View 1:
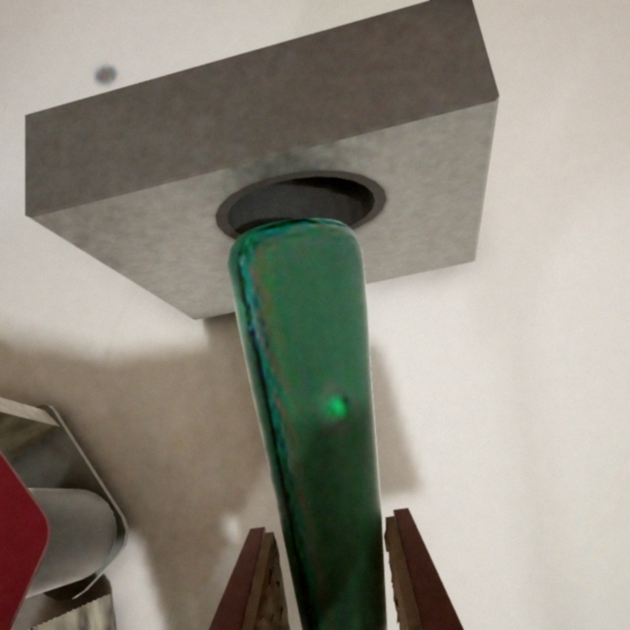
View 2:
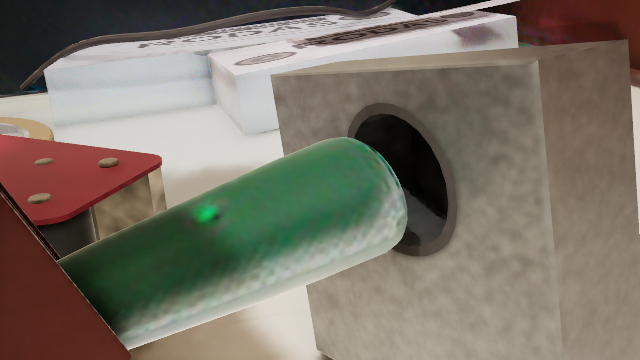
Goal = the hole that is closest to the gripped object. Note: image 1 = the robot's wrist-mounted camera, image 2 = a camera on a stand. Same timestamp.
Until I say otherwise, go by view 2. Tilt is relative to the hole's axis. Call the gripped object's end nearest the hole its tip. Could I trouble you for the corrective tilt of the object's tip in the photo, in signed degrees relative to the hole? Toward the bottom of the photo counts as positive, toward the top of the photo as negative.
+5°
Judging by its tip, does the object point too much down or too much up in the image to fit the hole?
up
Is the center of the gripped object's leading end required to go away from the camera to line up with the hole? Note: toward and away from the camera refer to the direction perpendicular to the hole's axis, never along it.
no
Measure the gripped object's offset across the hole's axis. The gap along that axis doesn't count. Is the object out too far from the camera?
Yes
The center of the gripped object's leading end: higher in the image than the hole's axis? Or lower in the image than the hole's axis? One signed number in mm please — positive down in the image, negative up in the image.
0.3
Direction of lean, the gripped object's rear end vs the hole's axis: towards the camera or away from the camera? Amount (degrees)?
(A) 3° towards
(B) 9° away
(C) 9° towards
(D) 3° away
D
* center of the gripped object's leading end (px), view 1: (291, 235)
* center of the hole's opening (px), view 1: (301, 212)
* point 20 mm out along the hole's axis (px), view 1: (313, 290)
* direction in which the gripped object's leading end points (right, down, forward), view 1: [-0.14, -0.97, 0.20]
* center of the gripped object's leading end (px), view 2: (371, 189)
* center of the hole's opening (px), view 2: (395, 181)
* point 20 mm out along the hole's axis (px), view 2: (324, 203)
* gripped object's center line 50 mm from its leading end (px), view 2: (175, 272)
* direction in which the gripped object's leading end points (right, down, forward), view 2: [0.83, -0.33, 0.45]
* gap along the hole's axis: 4.7 mm
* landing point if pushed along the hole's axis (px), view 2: (387, 184)
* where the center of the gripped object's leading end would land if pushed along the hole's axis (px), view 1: (289, 217)
